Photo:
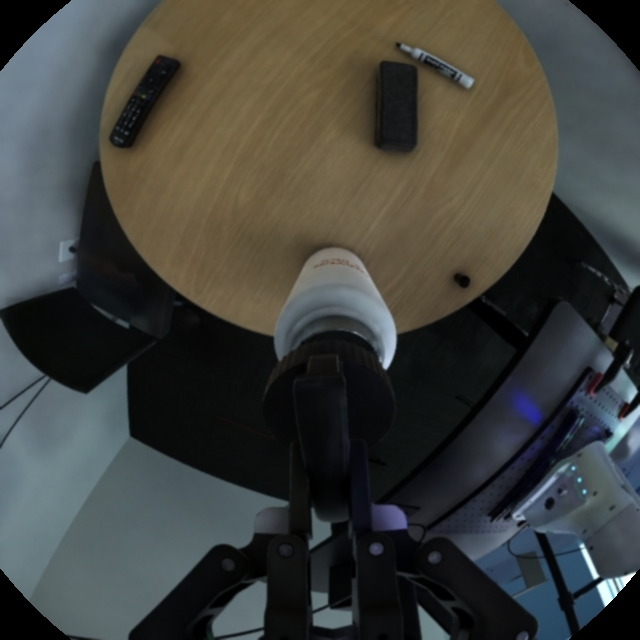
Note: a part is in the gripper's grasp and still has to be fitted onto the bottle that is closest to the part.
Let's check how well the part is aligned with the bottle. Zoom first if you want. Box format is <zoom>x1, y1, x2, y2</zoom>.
<zoom>210, 330, 460, 580</zoom>
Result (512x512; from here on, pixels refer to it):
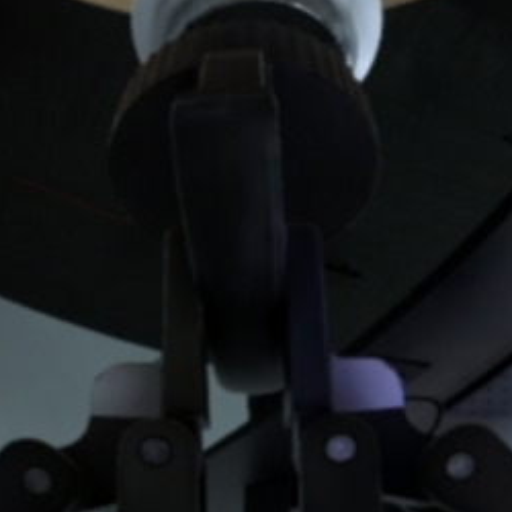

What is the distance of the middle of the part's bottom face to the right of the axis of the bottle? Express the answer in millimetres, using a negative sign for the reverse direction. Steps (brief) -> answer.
Leading end at (244, 130), bottle at (258, 81)
Gap along the axis ≈ 19.6 mm
Pushed straight on, it lands at (245, 92)
Its miss has a component of 12.9 px to the left
Scale that way ≈ 3.3 px/mm
Offset = 12.9 / 3.3 = 3.9 mm
Answer: -3.9

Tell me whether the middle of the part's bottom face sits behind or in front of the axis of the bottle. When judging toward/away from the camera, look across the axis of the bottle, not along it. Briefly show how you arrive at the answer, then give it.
Leading end at (244, 130), bottle at (258, 81)
Gap along the axis ≈ 19.6 mm
Pushed straight on, it lands at (245, 92)
Its miss has a component of 10.0 px away from the viewer
Scale that way ≈ 2.76 px/mm
Offset = 10.0 / 2.76 = 3.6 mm
Answer: behind

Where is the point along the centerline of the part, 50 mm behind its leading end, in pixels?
(244, 271)

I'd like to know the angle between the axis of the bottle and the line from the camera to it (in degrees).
32°

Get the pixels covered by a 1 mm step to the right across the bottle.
3.3

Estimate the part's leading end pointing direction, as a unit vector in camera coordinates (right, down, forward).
[0.03, -0.36, 0.93]

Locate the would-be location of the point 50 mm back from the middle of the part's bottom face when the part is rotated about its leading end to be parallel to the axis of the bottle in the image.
(241, 273)
